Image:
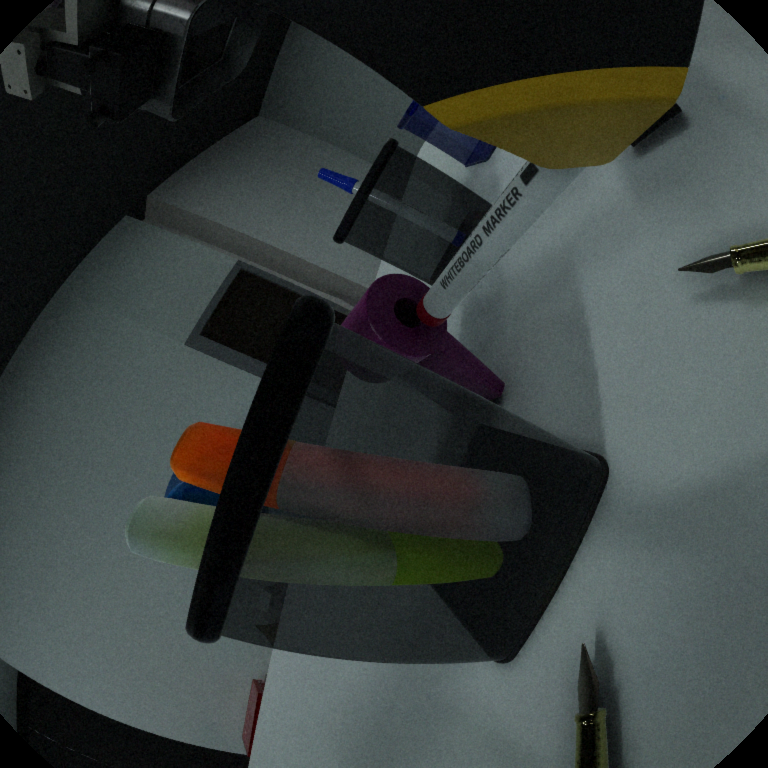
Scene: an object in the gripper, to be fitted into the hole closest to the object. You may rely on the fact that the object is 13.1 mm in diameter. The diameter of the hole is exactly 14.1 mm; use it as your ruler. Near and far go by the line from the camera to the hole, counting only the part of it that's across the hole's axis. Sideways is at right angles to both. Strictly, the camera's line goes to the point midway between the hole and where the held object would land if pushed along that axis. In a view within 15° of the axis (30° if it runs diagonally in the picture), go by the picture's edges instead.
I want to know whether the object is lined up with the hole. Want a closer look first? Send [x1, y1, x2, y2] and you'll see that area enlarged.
[380, 240, 530, 390]
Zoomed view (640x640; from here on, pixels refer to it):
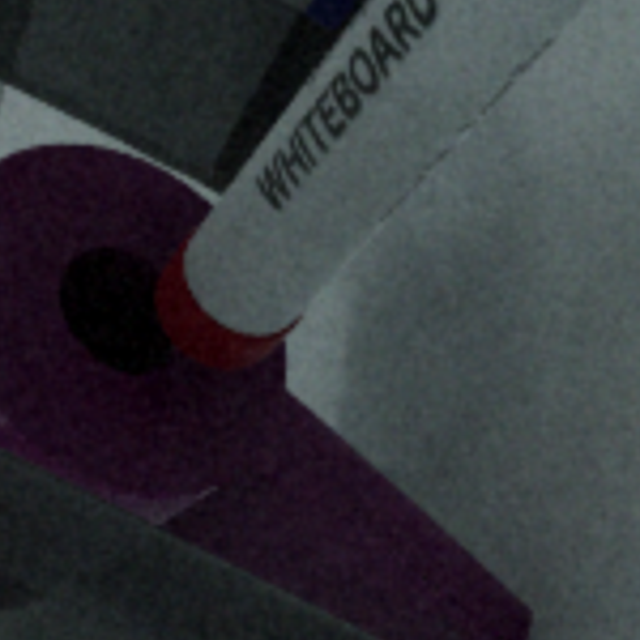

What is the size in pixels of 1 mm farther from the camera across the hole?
7.7

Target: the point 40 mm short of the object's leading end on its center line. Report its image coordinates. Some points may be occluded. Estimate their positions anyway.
(408, 81)

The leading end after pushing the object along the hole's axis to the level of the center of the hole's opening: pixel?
(185, 336)

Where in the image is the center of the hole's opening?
(123, 309)

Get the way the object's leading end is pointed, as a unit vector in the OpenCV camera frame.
[-0.25, 0.26, 0.93]

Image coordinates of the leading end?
(216, 310)

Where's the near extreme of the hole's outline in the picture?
(81, 345)

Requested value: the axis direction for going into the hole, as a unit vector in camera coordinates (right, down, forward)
[-0.42, 0.28, 0.87]

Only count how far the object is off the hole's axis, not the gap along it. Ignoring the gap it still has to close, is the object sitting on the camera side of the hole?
No

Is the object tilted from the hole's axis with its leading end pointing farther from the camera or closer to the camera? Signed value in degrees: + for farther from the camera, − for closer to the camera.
+8

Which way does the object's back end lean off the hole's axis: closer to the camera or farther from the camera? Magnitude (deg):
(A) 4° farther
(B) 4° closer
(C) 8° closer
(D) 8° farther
C

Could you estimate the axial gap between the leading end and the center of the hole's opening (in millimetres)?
6.0 mm

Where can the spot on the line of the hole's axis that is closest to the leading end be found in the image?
(153, 282)

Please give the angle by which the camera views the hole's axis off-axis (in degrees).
41°

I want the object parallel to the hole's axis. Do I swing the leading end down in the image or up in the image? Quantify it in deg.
Up, 6°

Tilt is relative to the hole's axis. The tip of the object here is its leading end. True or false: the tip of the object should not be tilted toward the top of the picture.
False
